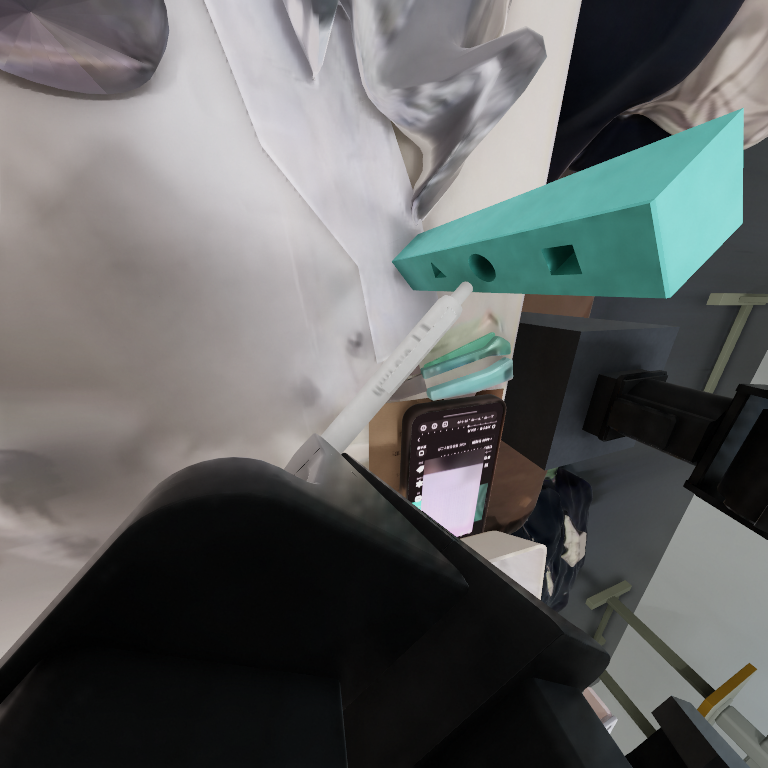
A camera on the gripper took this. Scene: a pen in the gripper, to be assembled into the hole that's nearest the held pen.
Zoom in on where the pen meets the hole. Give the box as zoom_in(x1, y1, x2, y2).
zoom_in(350, 200, 510, 360)
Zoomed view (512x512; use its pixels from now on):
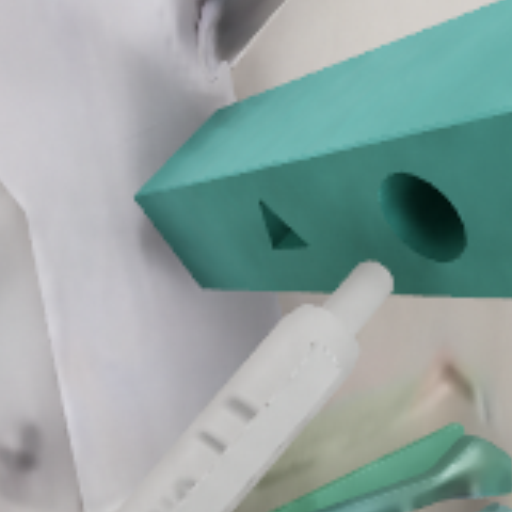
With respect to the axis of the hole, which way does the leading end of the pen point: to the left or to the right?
Left
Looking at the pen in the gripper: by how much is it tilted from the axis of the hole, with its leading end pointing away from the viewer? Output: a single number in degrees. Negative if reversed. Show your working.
Leading end at [378, 273]
30 mm back along its center line: [211, 466]
If it were straight, that would be at [200, 457]
The difference has a component of 0.8 px toward the viewer
At about 1.6 px/mm, that's 0.8 / 1.6 = 0.5 mm
Its tail end leans asin(0.5 / 30) = 1° that way, so its leading end points away from the viewer
Answer: 1
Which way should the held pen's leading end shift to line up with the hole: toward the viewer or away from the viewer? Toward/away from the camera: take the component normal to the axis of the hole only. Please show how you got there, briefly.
Leading end at [378, 273], hole at [421, 218]
Gap along the axis ≈ 3.4 mm
Pushed straight in, it lands at [399, 252]
Its miss has a component of 39.3 px away from the viewer
Scale that way ≈ 4.88 px/mm
Offset = 39.3 / 4.88 = 8.1 mm
Answer: Toward
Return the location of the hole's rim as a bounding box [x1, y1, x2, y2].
[378, 172, 466, 262]
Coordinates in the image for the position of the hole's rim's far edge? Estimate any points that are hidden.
[400, 240]
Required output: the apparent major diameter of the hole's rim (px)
109 px
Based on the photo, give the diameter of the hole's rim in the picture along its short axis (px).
62 px
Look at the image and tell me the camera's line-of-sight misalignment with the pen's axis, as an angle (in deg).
63 degrees
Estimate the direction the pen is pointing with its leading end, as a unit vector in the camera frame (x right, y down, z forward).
[0.65, -0.76, 0.01]
